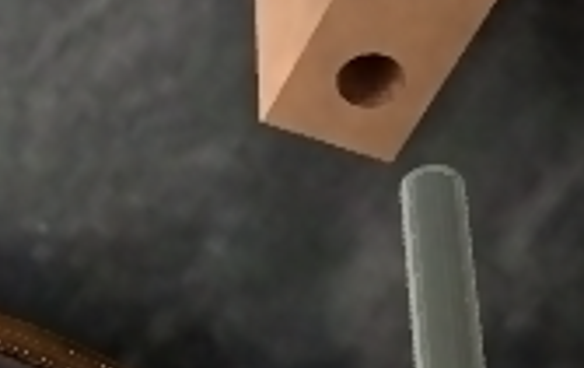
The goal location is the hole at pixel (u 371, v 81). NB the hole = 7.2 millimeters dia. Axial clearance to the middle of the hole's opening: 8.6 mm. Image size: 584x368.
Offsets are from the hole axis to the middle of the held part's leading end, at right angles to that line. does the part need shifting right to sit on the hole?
no
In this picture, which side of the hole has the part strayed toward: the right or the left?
It has strayed toward the right.
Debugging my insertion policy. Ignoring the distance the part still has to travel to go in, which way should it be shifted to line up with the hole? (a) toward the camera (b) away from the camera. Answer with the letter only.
a
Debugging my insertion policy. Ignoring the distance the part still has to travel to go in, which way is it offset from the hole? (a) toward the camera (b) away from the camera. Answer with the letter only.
b
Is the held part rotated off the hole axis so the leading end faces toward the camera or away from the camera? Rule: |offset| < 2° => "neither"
neither
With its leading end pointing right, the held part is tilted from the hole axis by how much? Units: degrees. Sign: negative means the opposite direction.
0
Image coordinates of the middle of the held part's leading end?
[432, 188]
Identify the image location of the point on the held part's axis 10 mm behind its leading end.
[439, 258]
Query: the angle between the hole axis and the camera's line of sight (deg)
41°
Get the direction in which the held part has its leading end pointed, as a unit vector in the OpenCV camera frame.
[-0.06, -0.78, 0.63]
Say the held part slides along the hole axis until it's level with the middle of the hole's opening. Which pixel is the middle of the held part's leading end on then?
[426, 131]
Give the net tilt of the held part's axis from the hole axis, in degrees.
1°
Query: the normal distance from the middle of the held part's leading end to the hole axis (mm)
9.3 mm
